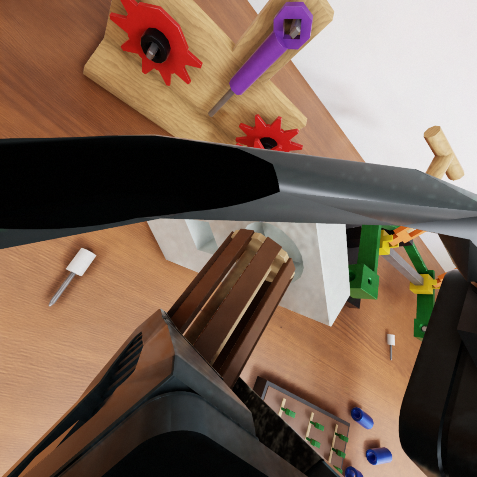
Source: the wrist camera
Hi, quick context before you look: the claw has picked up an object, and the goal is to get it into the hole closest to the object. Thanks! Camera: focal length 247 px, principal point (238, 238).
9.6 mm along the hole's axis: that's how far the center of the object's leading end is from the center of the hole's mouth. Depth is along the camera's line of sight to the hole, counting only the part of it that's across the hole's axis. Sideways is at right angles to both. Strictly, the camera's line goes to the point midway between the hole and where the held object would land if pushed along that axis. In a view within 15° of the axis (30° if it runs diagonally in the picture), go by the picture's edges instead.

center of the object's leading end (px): (260, 256)
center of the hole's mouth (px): (270, 253)
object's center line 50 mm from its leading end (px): (209, 332)
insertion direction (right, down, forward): [0.64, -0.52, 0.56]
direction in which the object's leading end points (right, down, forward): [0.53, -0.69, 0.49]
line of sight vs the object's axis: 61°
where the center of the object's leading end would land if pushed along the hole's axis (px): (269, 247)
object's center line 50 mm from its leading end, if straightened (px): (196, 316)

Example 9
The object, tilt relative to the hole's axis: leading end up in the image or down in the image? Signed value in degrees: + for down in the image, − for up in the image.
-11

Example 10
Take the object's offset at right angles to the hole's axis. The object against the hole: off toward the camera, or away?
toward the camera
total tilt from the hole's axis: 13°
